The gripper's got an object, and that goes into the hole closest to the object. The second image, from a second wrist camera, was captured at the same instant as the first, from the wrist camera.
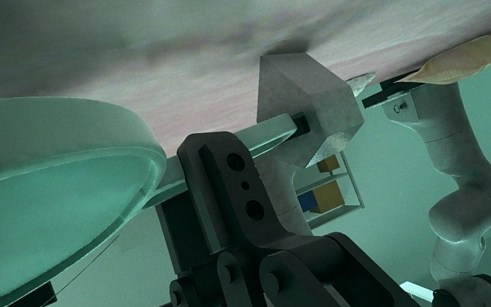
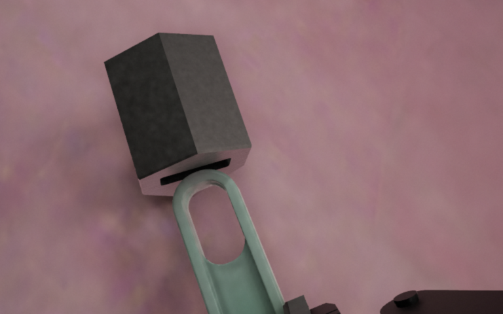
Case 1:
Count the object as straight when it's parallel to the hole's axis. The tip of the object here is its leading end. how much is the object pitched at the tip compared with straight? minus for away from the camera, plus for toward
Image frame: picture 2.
-3.3°
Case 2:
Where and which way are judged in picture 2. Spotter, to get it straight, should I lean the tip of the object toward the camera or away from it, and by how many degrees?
Toward the camera, 3.3°
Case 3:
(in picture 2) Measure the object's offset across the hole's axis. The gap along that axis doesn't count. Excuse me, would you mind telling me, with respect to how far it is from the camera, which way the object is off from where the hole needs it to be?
Too far from the camera
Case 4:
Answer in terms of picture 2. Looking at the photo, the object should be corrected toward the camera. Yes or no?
Yes
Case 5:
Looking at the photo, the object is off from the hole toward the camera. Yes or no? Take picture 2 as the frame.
No
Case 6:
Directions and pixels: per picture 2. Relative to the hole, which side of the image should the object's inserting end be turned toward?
Right
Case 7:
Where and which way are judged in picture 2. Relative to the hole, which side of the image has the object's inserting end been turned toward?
Left
